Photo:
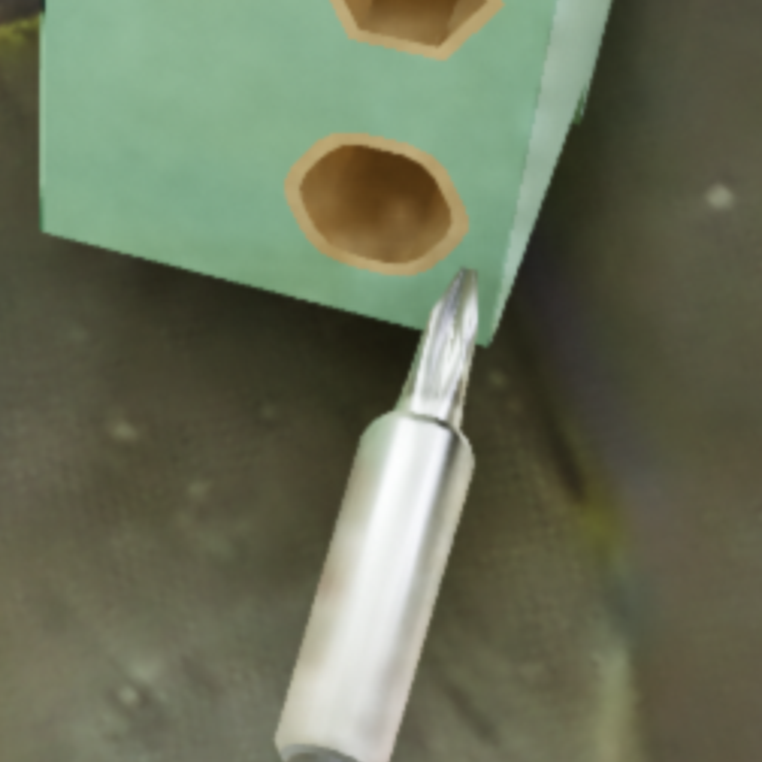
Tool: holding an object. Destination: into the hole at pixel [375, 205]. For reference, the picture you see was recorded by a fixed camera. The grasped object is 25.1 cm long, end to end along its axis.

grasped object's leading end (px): (469, 268)
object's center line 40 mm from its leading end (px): (359, 662)
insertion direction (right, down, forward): [0.39, -0.70, 0.59]
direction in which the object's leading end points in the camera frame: [0.33, -0.85, 0.42]
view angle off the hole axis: 44.4°
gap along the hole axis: 2.6 mm
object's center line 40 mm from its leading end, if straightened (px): (344, 598)
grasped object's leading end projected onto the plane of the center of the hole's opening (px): (476, 249)
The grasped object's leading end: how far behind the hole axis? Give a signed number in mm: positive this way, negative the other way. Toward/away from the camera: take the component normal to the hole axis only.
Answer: 0.8
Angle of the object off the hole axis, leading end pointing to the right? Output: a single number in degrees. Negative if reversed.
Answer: -4.7
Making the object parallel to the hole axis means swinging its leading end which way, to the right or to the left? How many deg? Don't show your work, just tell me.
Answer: right, 4.7°
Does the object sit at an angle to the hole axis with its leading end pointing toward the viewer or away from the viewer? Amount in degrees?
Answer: toward, 12.7°
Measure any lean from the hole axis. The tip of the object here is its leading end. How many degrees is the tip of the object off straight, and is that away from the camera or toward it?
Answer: 12.7°, toward the camera
